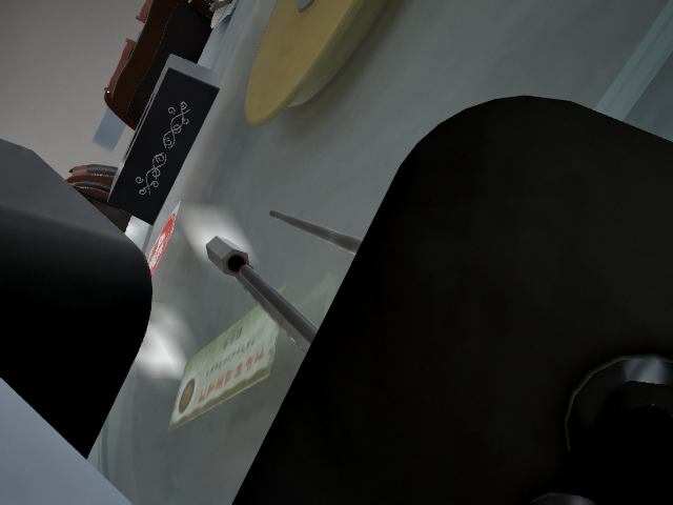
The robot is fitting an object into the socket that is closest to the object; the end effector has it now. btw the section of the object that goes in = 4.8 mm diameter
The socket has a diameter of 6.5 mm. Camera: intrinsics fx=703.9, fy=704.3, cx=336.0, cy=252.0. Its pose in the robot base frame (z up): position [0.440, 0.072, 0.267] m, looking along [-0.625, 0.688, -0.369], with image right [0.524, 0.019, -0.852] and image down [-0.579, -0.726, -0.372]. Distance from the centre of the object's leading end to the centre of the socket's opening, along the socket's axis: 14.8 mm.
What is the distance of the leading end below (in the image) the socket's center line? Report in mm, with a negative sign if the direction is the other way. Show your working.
Leading end at (244, 269), socket at (236, 263)
Gap along the axis ≈ 14.8 mm
Pushed straight in, it lands at (235, 262)
Its miss has a component of 0.7 px up in the image
Scale that way ≈ 2.56 px/mm
Offset = 0.7 / 2.56 = 0.3 mm
Final answer: -0.3
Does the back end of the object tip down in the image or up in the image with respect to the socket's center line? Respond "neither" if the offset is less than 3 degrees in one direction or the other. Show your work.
Leading end at (244, 269)
50 mm back along its center line: (300, 323)
If it were straight, that would be at (279, 298)
The difference has a component of 27.1 px down in the image
At about 3.21 px/mm, that's 27.1 / 3.21 = 8.4 mm
Its back end leans asin(8.4 / 50) = 10° that way, so its leading end points up in the image
Final answer: down
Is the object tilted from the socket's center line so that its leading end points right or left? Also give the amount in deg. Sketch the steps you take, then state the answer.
Leading end at (244, 269)
50 mm back along its center line: (300, 323)
If it were straight, that would be at (279, 298)
The difference has a component of 21.5 px right
At about 3.19 px/mm, that's 21.5 / 3.19 = 6.7 mm
Its back end leans asin(6.7 / 50) = 8° that way, so its leading end points left
Final answer: left, 8 degrees
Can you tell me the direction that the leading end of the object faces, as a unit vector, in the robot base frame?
[-0.58, 0.79, 0.19]
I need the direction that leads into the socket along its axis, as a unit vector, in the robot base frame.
[-0.67, 0.74, 0.00]
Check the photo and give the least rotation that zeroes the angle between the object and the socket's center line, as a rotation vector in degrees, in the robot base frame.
[-8, -7, 5]
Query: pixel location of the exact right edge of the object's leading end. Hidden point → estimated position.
(249, 268)
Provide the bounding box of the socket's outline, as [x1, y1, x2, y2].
[227, 255, 244, 271]
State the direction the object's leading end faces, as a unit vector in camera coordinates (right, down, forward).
[-0.46, -0.31, 0.84]
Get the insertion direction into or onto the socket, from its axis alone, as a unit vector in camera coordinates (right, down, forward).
[-0.34, -0.15, 0.93]
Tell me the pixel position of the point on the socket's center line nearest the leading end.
(244, 270)
